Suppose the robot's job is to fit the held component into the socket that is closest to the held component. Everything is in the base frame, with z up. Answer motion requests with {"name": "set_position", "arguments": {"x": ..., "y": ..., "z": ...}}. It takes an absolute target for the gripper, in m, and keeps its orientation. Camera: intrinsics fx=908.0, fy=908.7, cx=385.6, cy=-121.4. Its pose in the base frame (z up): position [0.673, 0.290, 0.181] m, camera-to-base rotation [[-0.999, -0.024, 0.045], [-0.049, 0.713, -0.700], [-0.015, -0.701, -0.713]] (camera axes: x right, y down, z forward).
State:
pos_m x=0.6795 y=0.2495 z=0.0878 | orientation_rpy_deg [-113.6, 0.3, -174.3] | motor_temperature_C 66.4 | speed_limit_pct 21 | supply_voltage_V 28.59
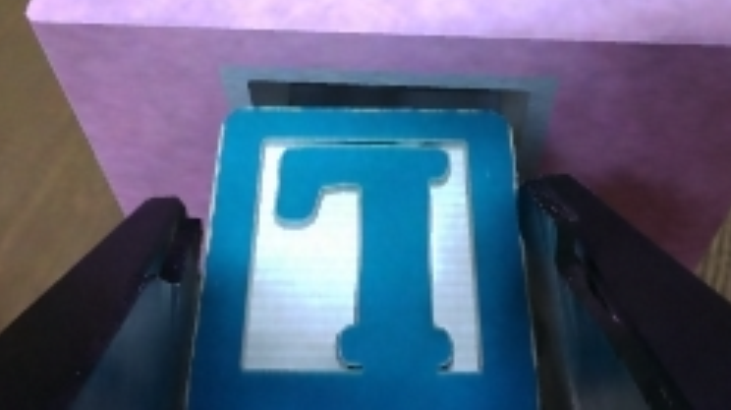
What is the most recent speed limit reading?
21%
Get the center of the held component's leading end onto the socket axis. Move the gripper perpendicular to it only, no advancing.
{"name": "set_position", "arguments": {"x": 0.6769, "y": 0.2495, "z": 0.0856}}
